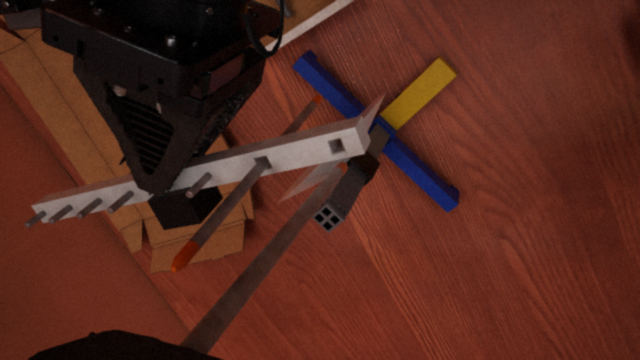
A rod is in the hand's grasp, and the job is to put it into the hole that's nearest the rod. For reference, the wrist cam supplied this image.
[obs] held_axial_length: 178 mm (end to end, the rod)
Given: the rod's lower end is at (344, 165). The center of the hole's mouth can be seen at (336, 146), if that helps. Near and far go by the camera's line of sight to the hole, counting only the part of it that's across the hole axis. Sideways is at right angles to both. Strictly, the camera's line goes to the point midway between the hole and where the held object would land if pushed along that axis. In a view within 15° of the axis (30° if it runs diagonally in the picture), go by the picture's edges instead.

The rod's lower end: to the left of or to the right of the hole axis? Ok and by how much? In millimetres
7.6 mm right
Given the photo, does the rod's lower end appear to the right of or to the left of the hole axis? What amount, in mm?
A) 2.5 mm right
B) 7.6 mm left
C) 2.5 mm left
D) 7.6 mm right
D
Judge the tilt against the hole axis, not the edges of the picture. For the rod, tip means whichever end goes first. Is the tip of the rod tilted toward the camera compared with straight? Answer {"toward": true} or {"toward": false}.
{"toward": false}
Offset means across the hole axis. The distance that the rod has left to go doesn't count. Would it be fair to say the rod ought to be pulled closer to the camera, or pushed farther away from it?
pulled
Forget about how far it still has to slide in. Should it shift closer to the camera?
Yes
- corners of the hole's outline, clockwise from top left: (327, 141), (340, 138), (344, 151), (332, 153)
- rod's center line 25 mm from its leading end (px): (331, 180)
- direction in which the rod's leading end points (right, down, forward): [0.25, -0.28, 0.93]
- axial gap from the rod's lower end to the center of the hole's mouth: 2.5 mm
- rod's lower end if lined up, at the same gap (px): (334, 148)
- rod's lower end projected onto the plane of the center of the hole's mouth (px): (345, 162)
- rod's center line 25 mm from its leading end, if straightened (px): (329, 191)
